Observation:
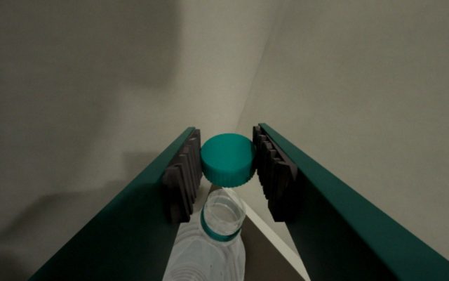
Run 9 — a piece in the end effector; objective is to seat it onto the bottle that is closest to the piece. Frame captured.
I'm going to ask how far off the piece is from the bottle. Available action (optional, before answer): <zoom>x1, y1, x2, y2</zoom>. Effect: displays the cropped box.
<zoom>170, 150, 290, 270</zoom>
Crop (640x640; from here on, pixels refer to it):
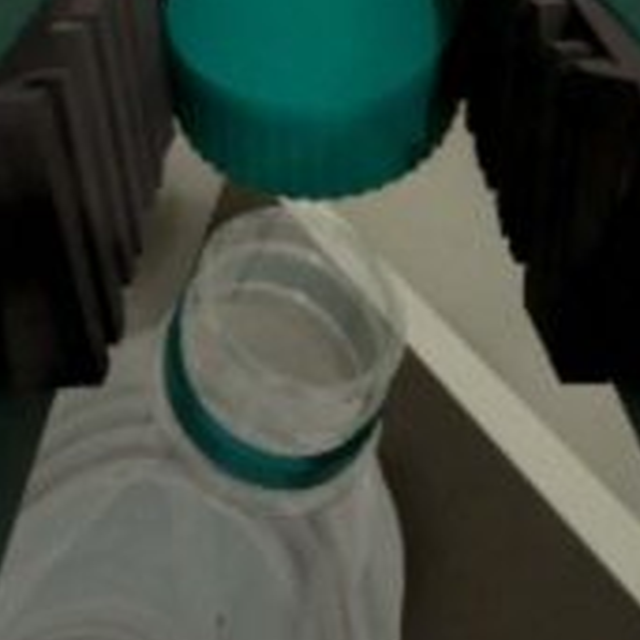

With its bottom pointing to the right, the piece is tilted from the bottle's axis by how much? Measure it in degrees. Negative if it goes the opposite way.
+14.6

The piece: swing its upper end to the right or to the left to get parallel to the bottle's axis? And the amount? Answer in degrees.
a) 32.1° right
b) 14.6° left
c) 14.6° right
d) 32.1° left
c

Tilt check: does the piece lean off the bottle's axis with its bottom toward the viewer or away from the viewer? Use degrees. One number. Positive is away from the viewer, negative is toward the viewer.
+20.1

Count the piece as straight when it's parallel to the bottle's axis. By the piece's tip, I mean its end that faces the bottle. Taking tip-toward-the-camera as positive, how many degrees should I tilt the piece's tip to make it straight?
20.1 degrees

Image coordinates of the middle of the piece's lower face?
(315, 72)

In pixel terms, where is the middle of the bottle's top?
(305, 287)

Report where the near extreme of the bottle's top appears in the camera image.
(272, 385)

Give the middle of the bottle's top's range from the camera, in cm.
9.9 cm

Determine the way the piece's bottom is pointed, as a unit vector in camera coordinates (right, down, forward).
[0.06, 0.79, 0.61]

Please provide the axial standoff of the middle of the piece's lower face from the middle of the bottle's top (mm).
30.4

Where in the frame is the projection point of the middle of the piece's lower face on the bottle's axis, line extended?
(387, 97)

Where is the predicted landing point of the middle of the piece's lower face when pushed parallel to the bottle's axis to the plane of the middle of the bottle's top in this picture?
(243, 265)
